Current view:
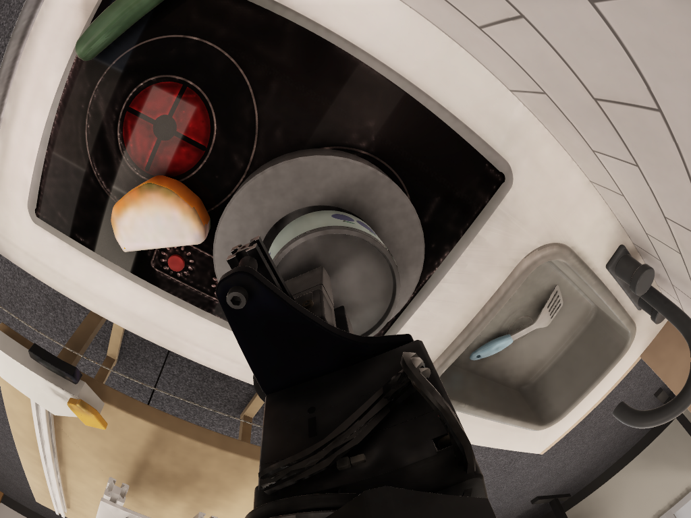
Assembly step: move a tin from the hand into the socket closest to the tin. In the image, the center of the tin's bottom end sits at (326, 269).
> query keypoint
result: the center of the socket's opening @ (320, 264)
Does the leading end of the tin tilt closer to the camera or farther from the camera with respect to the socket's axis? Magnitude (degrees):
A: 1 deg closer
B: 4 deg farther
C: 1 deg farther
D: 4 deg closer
B

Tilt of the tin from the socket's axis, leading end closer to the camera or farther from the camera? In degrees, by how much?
4 deg farther
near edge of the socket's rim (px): (312, 205)
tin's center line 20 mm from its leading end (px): (331, 285)
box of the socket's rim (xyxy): [258, 205, 380, 314]
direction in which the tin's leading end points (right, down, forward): [-0.16, -0.37, 0.91]
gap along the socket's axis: 4.9 mm
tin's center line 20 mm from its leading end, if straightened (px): (329, 288)
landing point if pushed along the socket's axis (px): (325, 264)
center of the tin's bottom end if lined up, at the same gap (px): (320, 268)
